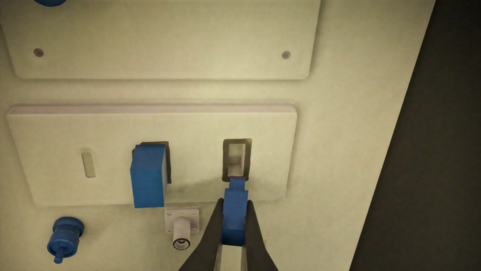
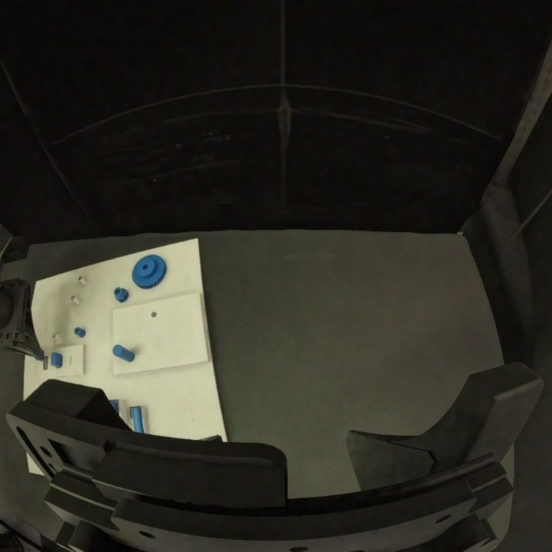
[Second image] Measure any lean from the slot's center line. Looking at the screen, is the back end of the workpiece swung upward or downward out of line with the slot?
upward
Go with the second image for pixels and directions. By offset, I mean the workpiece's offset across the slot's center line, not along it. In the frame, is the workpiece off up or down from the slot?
up
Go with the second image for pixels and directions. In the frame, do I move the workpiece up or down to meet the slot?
down
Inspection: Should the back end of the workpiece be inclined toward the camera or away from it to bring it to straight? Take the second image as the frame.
The back end should be inclined 8.0° away from the camera.
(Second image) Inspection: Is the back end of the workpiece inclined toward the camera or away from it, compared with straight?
The back end is inclined 8.0° toward the camera.
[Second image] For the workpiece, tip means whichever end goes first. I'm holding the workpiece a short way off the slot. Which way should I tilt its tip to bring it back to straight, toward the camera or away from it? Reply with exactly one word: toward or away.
toward
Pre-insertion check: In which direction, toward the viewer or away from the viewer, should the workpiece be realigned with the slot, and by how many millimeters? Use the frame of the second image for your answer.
Toward the viewer, 3 mm
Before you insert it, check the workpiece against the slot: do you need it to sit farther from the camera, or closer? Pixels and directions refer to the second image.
Closer
